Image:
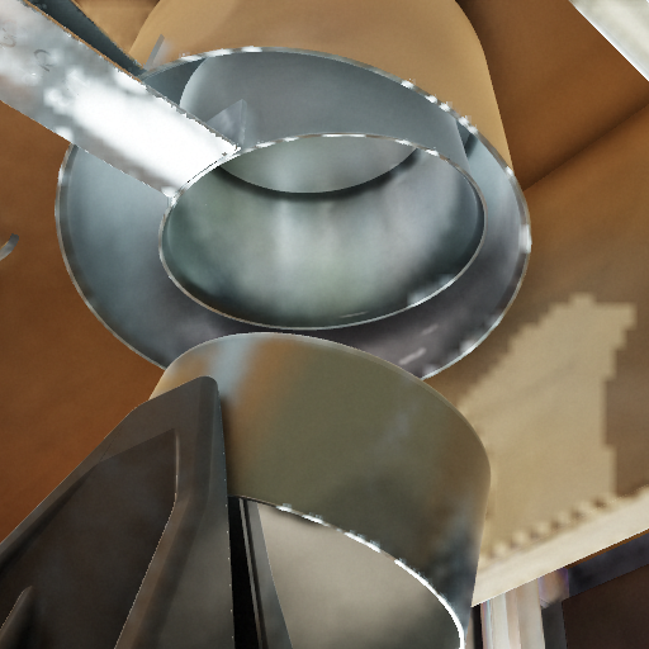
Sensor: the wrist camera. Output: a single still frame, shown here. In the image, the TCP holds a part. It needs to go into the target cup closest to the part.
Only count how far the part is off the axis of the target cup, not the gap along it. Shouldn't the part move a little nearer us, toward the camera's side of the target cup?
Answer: Yes
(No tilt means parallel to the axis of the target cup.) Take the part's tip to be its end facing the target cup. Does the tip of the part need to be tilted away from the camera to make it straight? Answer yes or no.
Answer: yes
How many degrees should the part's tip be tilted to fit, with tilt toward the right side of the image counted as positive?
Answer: -13°
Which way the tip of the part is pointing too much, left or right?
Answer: It points too much to the right.
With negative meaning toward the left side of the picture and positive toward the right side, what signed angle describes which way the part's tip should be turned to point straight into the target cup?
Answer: -13°
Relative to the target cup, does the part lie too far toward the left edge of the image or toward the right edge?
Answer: It lies too far toward the right edge.
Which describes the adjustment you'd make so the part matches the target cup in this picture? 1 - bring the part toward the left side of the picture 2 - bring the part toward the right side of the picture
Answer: 1
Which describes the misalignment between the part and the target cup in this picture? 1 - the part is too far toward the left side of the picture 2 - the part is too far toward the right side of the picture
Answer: 2
